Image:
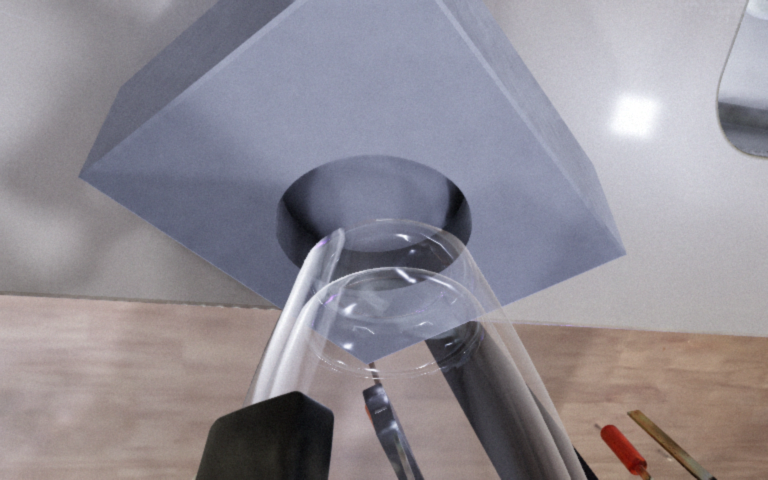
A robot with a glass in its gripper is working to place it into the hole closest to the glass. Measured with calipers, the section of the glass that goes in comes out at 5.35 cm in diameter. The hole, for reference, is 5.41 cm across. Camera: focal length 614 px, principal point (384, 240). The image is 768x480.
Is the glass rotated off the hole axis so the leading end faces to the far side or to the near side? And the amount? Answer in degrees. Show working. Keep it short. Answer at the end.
If it were straight, the glass would be seen about 51° from end-on
It's seen about 48° from end-on
Its tail end leans 51 - 48 = 3° to the near side, so its leading end points to the far side
Answer: far side, 3 deg
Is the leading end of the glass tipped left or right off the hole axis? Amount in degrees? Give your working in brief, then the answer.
Leading end at (385, 277)
50 mm back along its center line: (398, 455)
If it were straight, that would be at (390, 461)
The difference has a component of 8.4 px right
At about 4.75 px/mm, that's 8.4 / 4.75 = 1.8 mm
Its tail end leans asin(1.8 / 50) = 2° that way, so its leading end points left
Answer: left, 2 deg
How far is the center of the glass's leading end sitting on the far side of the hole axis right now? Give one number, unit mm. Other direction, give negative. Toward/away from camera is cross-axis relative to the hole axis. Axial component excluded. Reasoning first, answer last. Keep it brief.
Leading end at (385, 277), hole at (373, 230)
Gap along the axis ≈ 12.9 mm
Pushed straight in, it lands at (385, 241)
Its miss has a component of 10.7 px to the far side
Scale that way ≈ 2.43 px/mm
Offset = 10.7 / 2.43 = 4.4 mm
Answer: +4.4
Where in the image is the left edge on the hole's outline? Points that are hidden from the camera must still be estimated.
(275, 232)
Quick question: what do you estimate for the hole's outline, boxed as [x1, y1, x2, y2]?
[274, 155, 472, 290]
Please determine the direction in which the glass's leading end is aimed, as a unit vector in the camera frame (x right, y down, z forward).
[-0.05, -0.70, 0.71]
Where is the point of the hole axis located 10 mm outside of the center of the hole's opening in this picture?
(373, 258)
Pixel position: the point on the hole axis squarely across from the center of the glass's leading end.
(373, 266)
